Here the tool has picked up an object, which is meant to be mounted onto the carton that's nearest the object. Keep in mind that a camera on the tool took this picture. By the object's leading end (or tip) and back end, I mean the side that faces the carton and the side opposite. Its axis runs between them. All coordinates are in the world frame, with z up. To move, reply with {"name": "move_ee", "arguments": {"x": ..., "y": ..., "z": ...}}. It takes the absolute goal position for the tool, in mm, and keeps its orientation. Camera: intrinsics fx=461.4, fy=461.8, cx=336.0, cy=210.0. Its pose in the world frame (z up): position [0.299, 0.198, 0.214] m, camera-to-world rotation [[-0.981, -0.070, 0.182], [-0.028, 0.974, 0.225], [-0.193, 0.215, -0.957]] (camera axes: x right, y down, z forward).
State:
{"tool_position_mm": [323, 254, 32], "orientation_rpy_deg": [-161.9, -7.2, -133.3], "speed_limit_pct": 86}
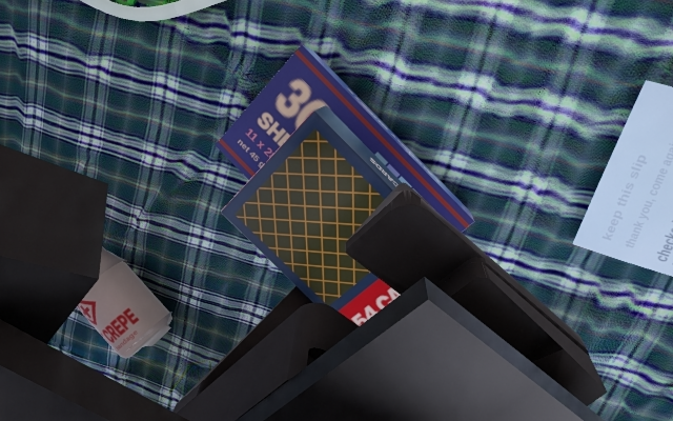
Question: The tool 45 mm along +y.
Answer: {"name": "move_ee", "arguments": {"x": 323, "y": 299, "z": 32}}
